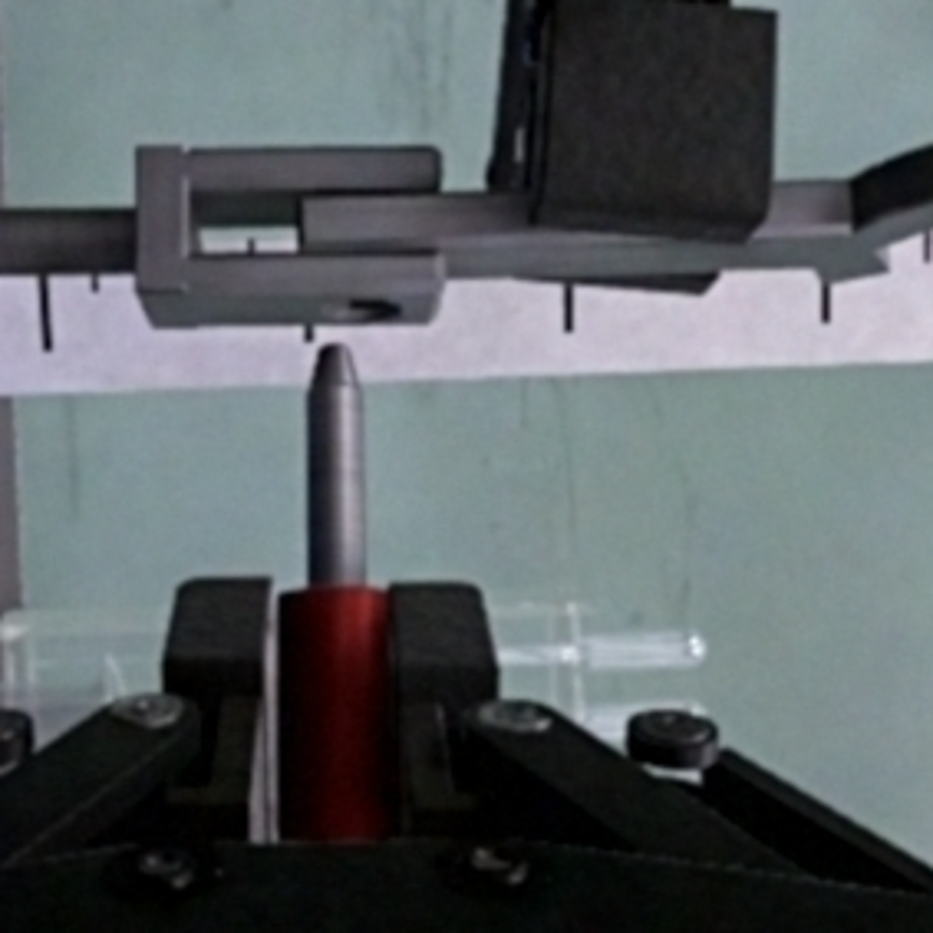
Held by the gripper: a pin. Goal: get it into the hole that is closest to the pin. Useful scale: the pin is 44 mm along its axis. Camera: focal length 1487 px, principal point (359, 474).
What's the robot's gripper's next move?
Tilt the pin's tail end 4° away from the camera, pivoting on its leading end. Move the pin 2.5 mm right. Then slide it straight in.
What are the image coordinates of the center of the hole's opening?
(362, 309)
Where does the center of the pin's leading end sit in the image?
(333, 346)
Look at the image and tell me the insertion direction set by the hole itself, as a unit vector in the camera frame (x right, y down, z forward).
[-0.01, -0.98, 0.18]
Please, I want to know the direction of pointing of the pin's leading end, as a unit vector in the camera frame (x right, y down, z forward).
[-0.02, -0.97, 0.24]
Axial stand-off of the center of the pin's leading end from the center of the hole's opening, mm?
3.3 mm
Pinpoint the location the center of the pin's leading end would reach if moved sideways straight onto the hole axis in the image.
(362, 346)
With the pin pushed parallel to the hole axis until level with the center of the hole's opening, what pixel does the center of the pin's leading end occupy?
(333, 309)
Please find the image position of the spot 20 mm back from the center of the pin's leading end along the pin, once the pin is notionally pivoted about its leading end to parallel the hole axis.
(336, 576)
